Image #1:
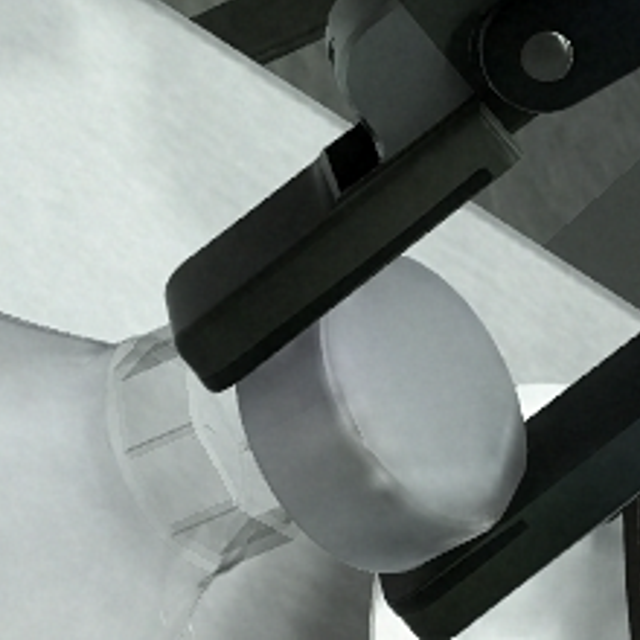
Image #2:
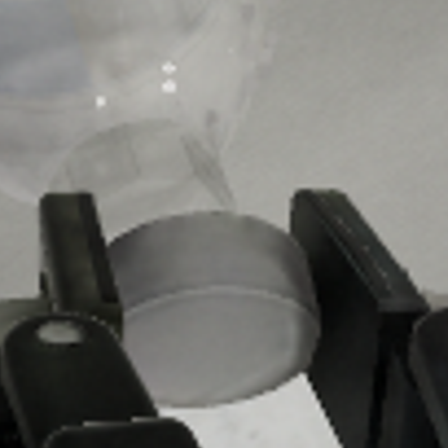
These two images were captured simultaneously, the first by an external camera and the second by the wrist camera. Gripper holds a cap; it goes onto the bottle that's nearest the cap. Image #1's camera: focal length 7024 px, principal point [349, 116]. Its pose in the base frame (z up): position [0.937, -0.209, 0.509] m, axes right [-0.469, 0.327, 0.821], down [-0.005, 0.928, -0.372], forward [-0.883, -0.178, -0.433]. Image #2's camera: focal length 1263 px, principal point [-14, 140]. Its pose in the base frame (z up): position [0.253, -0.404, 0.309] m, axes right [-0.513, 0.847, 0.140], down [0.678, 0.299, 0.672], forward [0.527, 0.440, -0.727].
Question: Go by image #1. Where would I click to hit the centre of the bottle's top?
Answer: [253, 421]
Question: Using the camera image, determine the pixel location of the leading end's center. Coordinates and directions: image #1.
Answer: [336, 435]
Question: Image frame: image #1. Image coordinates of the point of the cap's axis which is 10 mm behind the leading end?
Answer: [412, 395]
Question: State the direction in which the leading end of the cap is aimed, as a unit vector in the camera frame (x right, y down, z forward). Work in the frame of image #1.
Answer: [-0.72, 0.41, 0.56]
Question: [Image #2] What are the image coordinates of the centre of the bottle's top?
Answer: [149, 231]
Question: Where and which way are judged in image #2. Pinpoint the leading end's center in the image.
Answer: [193, 275]
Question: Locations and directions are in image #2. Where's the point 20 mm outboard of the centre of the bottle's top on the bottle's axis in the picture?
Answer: [187, 348]
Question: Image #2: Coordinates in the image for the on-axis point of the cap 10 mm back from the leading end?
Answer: [203, 340]
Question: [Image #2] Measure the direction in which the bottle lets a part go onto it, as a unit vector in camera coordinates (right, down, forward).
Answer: [-0.14, -0.67, 0.73]
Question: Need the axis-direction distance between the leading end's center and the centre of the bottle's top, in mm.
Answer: 7 mm
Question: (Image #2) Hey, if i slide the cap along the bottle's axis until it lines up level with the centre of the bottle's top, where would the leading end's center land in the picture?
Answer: [179, 234]
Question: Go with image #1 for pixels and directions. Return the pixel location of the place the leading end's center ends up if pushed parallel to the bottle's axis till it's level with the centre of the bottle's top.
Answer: [273, 462]
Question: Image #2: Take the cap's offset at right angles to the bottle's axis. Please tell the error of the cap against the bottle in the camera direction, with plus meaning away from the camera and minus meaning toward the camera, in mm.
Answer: +3 mm
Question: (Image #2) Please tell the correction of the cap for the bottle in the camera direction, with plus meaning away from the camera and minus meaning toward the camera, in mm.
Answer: -3 mm
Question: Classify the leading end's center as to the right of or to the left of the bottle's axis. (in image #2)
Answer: right
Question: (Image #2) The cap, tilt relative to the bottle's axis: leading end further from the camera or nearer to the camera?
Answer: nearer
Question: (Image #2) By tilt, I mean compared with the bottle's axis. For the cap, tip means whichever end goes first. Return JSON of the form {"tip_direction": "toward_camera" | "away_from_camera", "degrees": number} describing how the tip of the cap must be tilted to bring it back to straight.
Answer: {"tip_direction": "away_from_camera", "degrees": 4.0}
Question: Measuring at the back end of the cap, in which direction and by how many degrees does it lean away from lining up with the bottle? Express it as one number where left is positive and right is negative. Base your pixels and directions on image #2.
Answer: +8.3°
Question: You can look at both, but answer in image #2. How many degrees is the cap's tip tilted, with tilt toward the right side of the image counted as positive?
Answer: 8.3°
